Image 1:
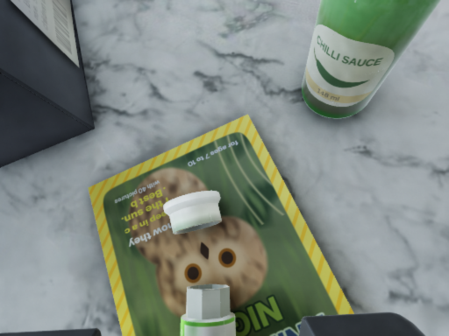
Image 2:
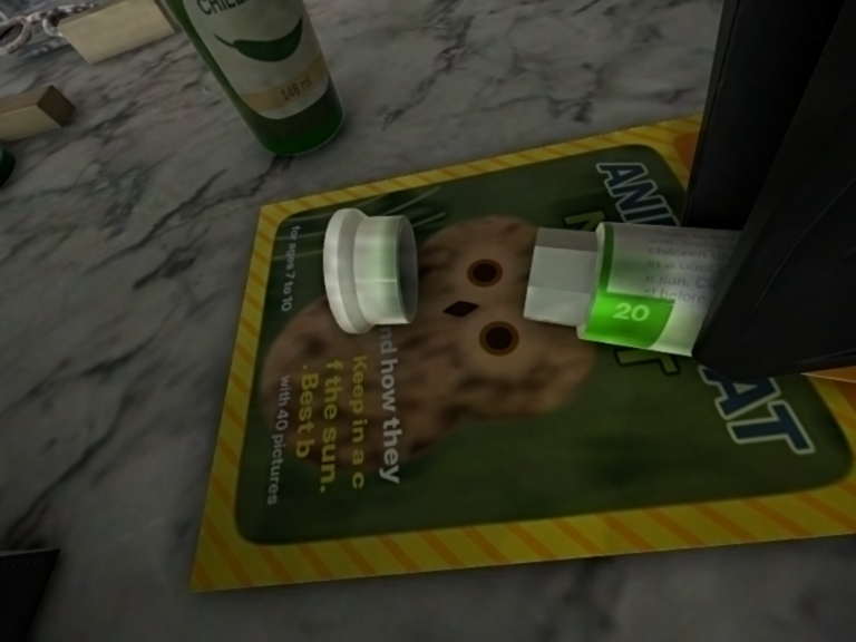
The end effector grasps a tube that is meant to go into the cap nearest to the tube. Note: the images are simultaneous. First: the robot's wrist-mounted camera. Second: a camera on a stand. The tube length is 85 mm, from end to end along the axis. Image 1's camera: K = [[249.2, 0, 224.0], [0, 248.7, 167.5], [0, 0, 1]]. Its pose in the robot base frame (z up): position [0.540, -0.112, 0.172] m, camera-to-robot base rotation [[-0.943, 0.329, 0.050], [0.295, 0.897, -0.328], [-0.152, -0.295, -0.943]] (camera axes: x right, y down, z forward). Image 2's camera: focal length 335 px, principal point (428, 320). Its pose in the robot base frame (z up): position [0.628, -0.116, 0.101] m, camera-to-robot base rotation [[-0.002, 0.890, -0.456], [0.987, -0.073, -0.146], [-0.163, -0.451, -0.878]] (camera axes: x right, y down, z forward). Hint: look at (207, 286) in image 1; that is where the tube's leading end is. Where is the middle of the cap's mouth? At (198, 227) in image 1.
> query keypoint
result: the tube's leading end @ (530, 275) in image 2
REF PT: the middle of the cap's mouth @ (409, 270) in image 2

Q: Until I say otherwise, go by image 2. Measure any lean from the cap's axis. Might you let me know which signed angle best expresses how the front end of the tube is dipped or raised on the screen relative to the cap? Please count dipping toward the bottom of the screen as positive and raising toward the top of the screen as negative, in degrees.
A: -9°
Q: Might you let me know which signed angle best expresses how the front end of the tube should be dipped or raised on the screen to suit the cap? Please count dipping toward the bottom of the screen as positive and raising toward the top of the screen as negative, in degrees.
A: +9°
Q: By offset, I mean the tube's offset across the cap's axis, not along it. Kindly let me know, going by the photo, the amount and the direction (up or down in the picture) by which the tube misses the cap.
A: Down, 2 mm
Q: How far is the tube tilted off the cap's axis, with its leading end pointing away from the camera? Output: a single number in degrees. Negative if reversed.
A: 10
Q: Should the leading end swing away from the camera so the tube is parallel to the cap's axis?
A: No
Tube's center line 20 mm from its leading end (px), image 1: (208, 328)
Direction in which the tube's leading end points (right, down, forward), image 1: [-0.03, -0.94, 0.33]
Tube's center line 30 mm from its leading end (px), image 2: (662, 290)
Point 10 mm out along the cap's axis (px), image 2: (445, 269)
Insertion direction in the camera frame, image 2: [-0.99, 0.02, 0.14]
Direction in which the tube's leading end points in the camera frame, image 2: [-0.94, -0.16, 0.29]
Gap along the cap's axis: 32 mm
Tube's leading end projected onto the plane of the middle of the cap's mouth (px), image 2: (409, 279)
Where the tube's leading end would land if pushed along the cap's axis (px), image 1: (195, 228)
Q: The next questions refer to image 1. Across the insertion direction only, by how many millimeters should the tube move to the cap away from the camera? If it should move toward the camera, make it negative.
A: -2 mm
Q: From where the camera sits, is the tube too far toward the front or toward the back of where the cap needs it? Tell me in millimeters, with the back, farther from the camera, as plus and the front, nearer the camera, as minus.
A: +2 mm
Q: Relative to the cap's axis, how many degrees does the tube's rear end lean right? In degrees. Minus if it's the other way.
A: -13
